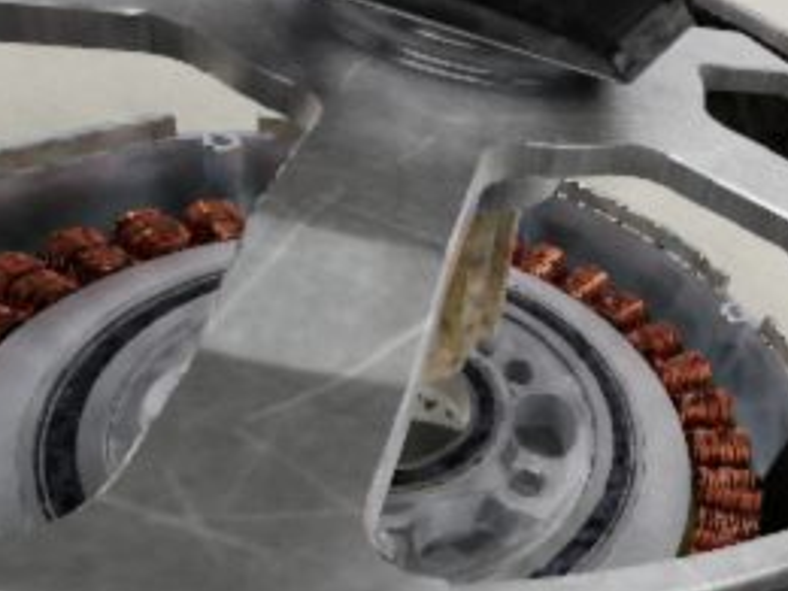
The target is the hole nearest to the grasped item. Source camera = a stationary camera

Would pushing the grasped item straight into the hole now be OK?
Not yet. Move the grasped item 2.8 mm left and 3.7 mm to the far side. Then push it straight in.
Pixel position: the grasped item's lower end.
(425, 357)
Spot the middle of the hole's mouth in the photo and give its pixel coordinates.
(384, 401)
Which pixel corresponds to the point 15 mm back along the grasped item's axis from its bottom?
(443, 203)
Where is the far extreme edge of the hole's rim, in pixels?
(392, 346)
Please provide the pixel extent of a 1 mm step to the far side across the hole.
7.9
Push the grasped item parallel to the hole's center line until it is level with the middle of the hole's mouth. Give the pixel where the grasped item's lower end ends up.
(414, 433)
